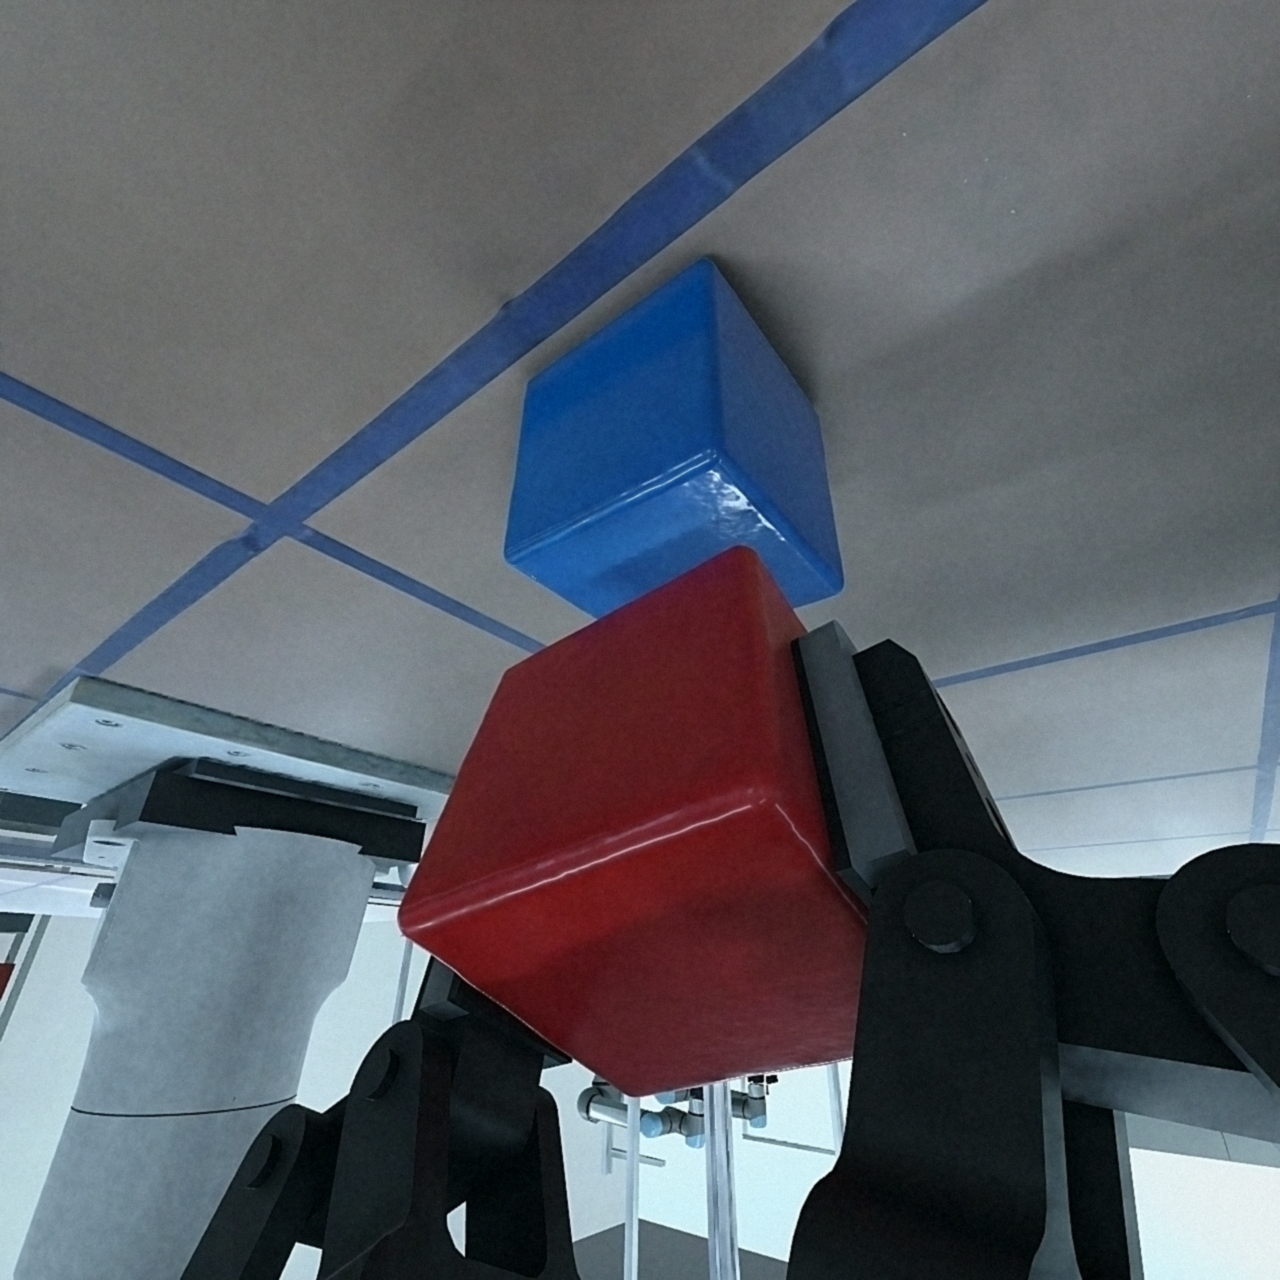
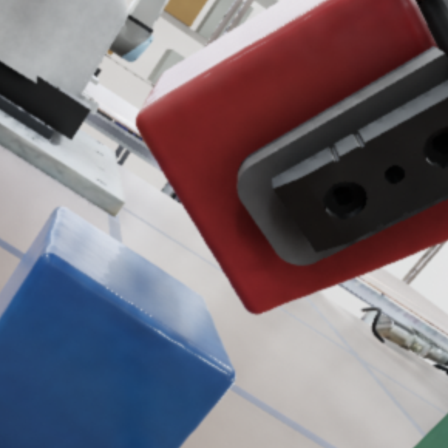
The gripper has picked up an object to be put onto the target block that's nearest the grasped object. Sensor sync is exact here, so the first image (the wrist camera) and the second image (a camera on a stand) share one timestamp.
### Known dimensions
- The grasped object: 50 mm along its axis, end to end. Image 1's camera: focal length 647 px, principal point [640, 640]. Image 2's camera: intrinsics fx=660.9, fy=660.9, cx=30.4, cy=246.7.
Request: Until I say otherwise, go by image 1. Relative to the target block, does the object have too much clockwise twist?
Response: Yes.
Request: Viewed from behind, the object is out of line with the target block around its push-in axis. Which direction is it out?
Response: Clockwise
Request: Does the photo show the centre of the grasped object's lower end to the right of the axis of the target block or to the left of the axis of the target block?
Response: Right
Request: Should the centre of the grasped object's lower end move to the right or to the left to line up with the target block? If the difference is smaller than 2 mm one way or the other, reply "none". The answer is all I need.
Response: Left
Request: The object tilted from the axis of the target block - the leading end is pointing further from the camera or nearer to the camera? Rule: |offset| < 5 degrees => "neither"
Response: Further
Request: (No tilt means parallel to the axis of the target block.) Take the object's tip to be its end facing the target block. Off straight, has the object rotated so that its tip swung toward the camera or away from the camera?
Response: Away from the camera
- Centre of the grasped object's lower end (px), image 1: [692, 706]
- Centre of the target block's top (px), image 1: [677, 582]
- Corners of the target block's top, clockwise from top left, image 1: [498, 567], [717, 457], [847, 596], [654, 658]
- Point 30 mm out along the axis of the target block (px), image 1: [679, 727]
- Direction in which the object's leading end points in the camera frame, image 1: [0.10, -0.56, 0.82]
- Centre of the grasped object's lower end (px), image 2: [198, 186]
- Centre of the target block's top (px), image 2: [138, 276]
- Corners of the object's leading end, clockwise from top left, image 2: [156, 77], [247, 233], [249, 322], [128, 120]
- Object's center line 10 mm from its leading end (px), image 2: [238, 165]
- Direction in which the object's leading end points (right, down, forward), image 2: [-0.79, 0.42, 0.44]
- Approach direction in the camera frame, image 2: [-0.52, 0.80, 0.29]
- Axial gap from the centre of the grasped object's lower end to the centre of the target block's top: 26.0 mm
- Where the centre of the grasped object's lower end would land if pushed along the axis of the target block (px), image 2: [133, 275]
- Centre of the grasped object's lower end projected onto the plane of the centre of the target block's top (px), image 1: [690, 582]
